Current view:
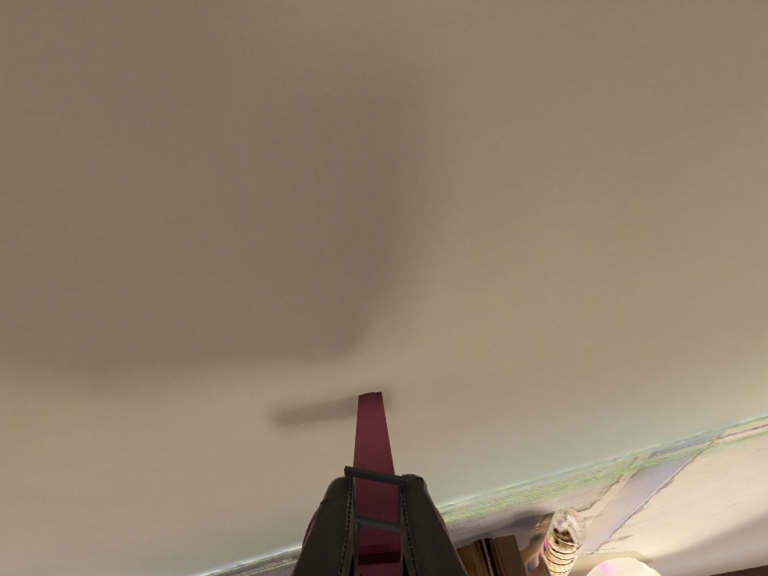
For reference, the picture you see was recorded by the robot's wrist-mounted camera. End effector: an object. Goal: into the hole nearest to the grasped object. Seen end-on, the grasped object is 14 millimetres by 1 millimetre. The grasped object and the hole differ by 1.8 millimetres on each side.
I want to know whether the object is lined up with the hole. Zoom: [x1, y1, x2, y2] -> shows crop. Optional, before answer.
[290, 416, 450, 576]
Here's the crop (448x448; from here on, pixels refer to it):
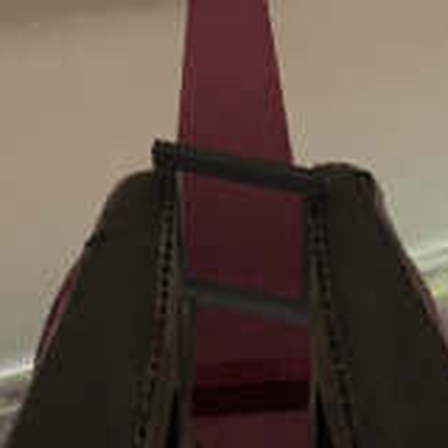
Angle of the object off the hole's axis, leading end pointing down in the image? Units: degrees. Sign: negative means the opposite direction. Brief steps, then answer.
Leading end at (244, 307)
10 mm back along its center line: (241, 233)
If it were straight, that would be at (243, 274)
The difference has a component of 42.7 px up in the image
At about 13.81 px/mm, that's 42.7 / 13.81 = 3.1 mm
Its tail end leans asin(3.1 / 10) = 18° that way, so its leading end points down in the image
So: 18
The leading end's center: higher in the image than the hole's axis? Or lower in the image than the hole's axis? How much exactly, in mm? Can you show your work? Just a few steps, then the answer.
Leading end at (244, 307), hole at (243, 386)
Gap along the axis ≈ 22.2 mm
Pushed straight in, it lands at (244, 364)
Its miss has a component of 22.5 px up in the image
Scale that way ≈ 11.9 px/mm
Offset = 22.5 / 11.9 = 1.9 mm
So: 1.9 mm higher
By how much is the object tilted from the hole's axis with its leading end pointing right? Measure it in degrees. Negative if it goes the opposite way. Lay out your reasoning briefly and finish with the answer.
Leading end at (244, 307)
10 mm back along its center line: (241, 233)
If it were straight, that would be at (243, 274)
The difference has a component of 2.1 px left
At about 12.49 px/mm, that's 2.1 / 12.49 = 0.2 mm
Its tail end leans asin(0.2 / 10) = 1° that way, so its leading end points right
So: 1
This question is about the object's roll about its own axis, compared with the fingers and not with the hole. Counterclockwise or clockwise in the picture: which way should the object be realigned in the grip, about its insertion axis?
counterclockwise
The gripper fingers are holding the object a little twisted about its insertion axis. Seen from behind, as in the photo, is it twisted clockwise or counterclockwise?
Clockwise
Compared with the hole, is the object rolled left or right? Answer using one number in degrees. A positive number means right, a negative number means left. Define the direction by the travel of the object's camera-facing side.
-16
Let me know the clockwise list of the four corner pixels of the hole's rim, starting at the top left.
(154, 366), (329, 353), (334, 407), (154, 421)
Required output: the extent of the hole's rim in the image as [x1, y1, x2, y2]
[154, 353, 334, 421]
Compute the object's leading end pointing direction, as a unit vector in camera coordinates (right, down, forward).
[0.01, 0.88, 0.47]
